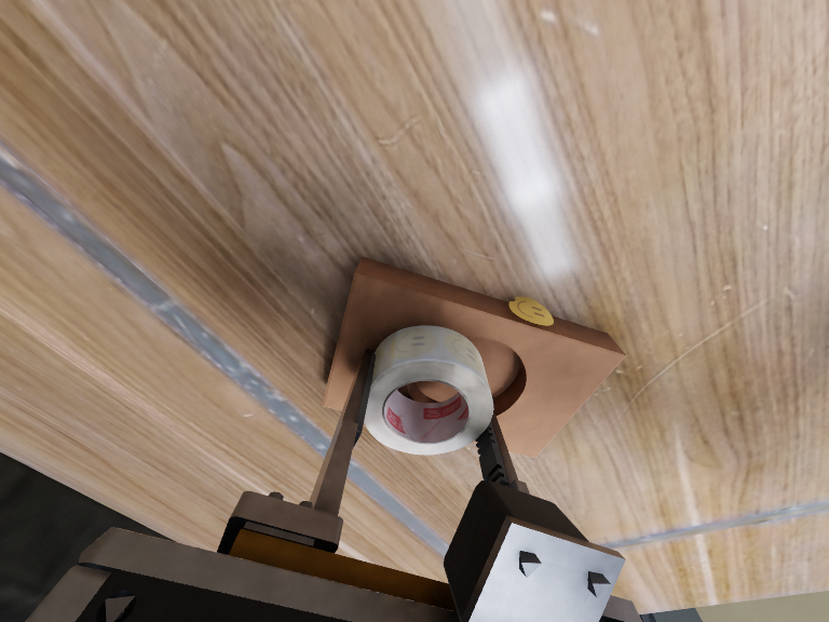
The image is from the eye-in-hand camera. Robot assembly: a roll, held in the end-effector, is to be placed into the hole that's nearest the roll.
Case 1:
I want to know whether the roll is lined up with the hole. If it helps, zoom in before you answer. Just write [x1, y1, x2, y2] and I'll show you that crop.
[270, 140, 620, 490]
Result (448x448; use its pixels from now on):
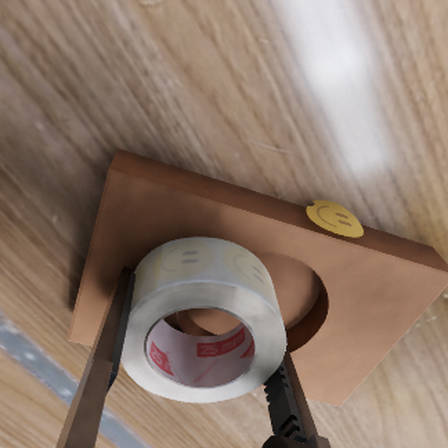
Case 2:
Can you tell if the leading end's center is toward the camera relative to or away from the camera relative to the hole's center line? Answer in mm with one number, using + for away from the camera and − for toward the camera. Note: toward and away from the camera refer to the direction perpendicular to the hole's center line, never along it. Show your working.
Leading end at [199, 297], hole at [251, 311]
Gap along the axis ≈ 2.2 mm
Pushed straight in, it lands at [199, 294]
Its miss has a component of 20.1 px toward the camera
Scale that way ≈ 1.6 px/mm
Offset = 20.1 / 1.6 = 12.6 mm
Answer: -12.6
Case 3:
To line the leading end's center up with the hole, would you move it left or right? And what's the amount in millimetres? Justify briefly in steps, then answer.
Leading end at [199, 297], hole at [251, 311]
Gap along the axis ≈ 2.2 mm
Pushed straight in, it lands at [199, 294]
Its miss has a component of 50.2 px left
Scale that way ≈ 2.16 px/mm
Offset = 50.2 / 2.16 = 23.2 mm
Answer: right, 23.2 mm
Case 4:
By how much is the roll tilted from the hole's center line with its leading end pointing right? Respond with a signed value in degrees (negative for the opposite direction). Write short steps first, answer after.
Leading end at [199, 297]
30 mm back along its center line: [199, 349]
If it were straight, that would be at [199, 350]
The difference has a component of 0.0 px left
At about 2.55 px/mm, that's 0.0 / 2.55 = 0.0 mm
Its rear end leans asin(0.0 / 30) = 0° that way
Answer: 0
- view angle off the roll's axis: 41 degrees
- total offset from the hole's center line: 26.4 mm
